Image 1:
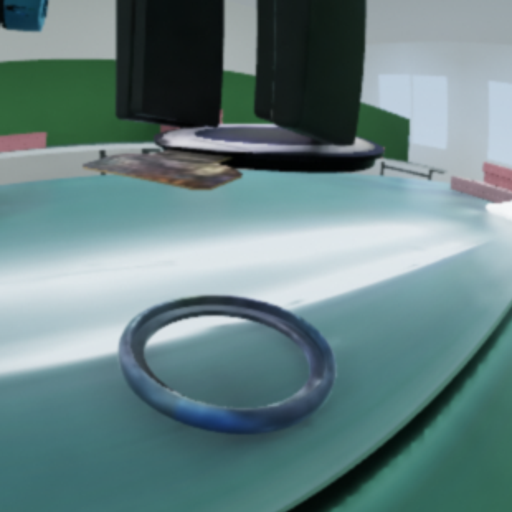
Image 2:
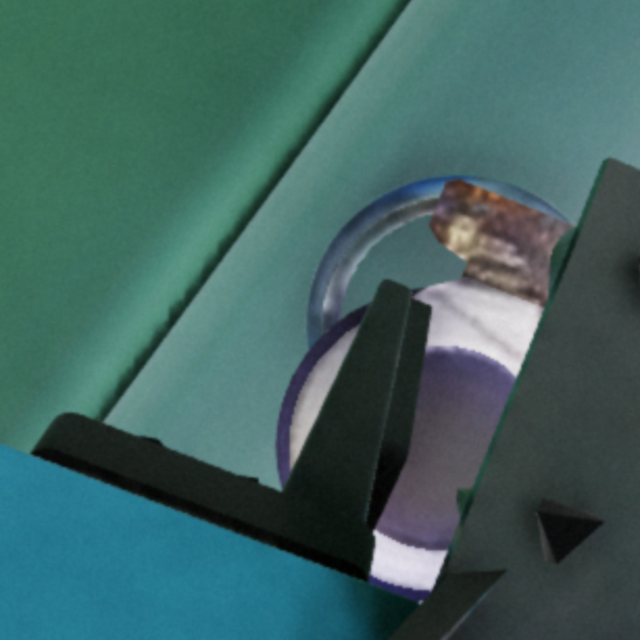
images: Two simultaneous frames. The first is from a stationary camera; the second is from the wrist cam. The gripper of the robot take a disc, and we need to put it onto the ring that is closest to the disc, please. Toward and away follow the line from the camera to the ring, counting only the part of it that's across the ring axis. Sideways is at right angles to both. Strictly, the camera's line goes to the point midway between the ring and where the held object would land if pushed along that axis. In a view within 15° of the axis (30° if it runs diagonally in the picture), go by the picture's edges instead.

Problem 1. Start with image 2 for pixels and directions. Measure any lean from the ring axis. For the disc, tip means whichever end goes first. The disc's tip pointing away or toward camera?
away
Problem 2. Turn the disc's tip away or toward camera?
toward
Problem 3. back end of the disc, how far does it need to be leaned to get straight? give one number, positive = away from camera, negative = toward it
+7.5°
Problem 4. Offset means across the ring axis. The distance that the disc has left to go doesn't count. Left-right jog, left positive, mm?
-0.9 mm
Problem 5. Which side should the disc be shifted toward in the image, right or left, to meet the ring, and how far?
Right, 0.9 mm
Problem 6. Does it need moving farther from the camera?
Yes.
